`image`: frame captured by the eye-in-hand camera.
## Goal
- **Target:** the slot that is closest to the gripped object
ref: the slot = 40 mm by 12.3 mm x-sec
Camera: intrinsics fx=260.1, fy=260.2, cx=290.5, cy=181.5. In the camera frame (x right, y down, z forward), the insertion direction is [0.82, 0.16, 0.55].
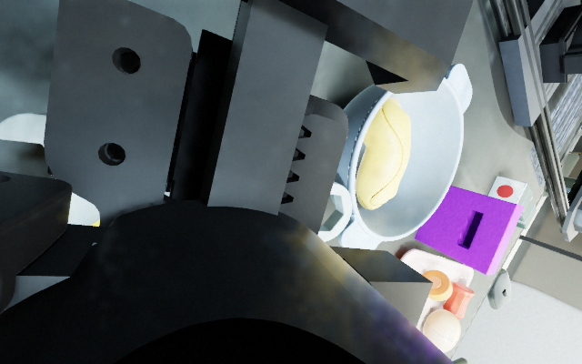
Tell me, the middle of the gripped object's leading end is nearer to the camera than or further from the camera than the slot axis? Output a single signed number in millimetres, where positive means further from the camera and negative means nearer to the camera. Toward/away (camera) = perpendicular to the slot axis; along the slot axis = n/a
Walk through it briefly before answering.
Leading end at (346, 213), slot at (469, 229)
Gap along the axis ≈ 180.8 mm
Pushed straight in, it lands at (467, 229)
Its miss has a component of 1.7 px further from the camera
Scale that way ≈ 1.1 px/mm
Offset = 1.7 / 1.1 = 1.5 mm
=> +1.5
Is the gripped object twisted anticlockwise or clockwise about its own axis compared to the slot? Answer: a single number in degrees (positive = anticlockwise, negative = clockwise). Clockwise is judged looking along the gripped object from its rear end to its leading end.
-1
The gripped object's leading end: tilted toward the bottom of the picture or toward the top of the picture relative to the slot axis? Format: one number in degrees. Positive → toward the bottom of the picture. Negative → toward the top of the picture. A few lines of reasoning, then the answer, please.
Leading end at (346, 213)
50 mm back along its center line: (279, 205)
If it were straight, that would be at (282, 205)
The difference has a component of 1.3 px toward the bottom of the picture
At about 1.82 px/mm, that's 1.3 / 1.82 = 0.7 mm
Its rear end leans asin(0.7 / 50) = 1° that way, so its leading end points toward the top of the picture
=> -1
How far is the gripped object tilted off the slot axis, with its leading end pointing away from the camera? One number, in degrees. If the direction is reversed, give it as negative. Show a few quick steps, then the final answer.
Leading end at (346, 213)
50 mm back along its center line: (279, 205)
If it were straight, that would be at (282, 205)
The difference has a component of 3.5 px further from the camera
At about 0.97 px/mm, that's 3.5 / 0.97 = 3.6 mm
Its rear end leans asin(3.6 / 50) = 4° that way, so its leading end points nearer to the camera
=> -4
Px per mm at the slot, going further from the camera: 1.1
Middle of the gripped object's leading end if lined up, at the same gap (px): (348, 213)
